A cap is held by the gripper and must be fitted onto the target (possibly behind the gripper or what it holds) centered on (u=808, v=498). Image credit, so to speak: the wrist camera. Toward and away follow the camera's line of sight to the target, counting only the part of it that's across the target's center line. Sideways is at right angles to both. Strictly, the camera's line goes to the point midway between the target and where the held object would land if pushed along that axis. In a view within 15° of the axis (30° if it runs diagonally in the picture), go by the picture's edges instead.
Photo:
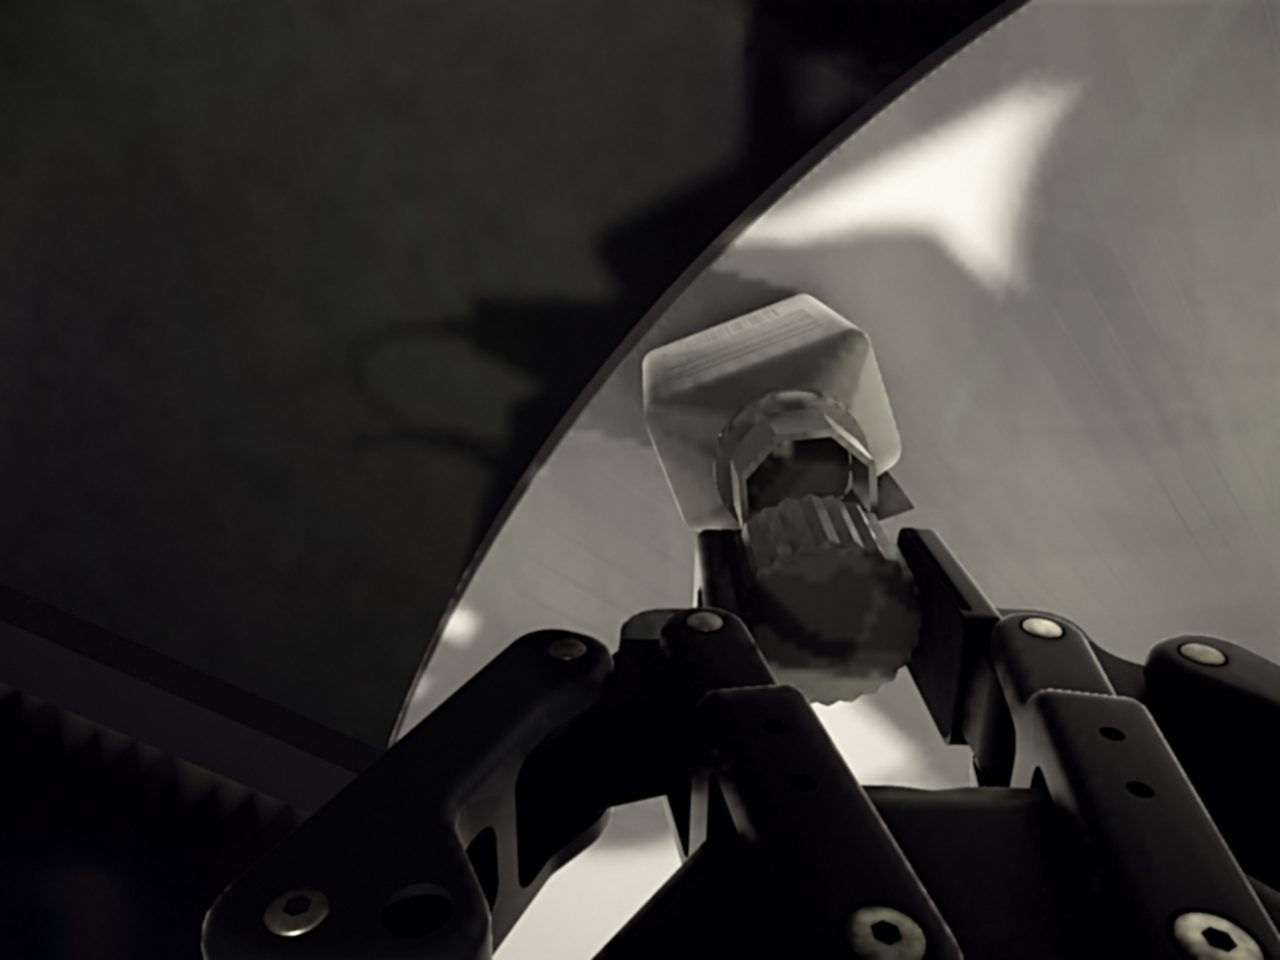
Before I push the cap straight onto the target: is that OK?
Not yet. Tilt the cap's tail end 3.5° closer to the camera, pivoting on its leading end. Shift the cap 6.0 mm right and 11.9 mm closer to the camera. Then guide it straight on.

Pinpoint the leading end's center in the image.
(809, 575)

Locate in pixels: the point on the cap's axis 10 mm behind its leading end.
(819, 602)

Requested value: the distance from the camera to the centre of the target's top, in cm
17.3 cm

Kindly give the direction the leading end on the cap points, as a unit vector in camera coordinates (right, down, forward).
[0.00, -0.38, 0.92]

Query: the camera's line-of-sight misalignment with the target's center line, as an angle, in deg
22.1

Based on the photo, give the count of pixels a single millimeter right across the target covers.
5.4

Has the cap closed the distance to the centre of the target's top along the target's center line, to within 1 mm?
No

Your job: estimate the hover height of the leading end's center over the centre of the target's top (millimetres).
5.4

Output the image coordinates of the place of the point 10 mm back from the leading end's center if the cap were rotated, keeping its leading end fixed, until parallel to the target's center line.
(819, 598)

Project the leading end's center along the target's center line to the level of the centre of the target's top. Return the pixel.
(804, 563)
